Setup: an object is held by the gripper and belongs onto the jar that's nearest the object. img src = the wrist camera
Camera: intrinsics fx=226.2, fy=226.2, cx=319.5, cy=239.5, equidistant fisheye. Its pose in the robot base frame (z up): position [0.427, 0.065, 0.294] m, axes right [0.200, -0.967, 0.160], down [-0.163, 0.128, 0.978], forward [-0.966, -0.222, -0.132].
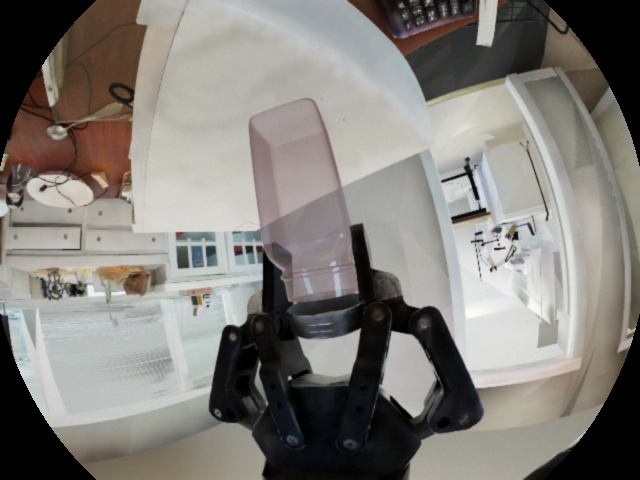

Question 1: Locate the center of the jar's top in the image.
(324,295)
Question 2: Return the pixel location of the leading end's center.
(325,303)
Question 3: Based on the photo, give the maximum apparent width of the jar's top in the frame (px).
72 px
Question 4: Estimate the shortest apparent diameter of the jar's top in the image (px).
8 px
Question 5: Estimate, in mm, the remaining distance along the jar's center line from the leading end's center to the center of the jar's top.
4.6 mm
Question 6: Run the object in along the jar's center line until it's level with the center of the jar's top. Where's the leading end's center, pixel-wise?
(324,294)
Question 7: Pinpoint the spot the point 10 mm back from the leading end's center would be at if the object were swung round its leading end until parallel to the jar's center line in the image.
(328,321)
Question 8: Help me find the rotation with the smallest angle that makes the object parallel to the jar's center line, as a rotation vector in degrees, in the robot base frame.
[-2, 5, 0]
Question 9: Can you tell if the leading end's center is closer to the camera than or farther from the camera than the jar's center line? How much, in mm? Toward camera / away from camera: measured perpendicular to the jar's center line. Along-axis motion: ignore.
Unclear from this view: probably between 9.0 mm closer and 11.0 mm farther. A closer look or another angle would help.
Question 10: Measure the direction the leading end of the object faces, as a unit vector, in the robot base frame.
[0.08, 0.03, -1.00]
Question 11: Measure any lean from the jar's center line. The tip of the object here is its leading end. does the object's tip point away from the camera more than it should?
no
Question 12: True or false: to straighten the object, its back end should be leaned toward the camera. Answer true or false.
true
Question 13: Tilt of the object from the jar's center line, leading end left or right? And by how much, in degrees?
left, 1°
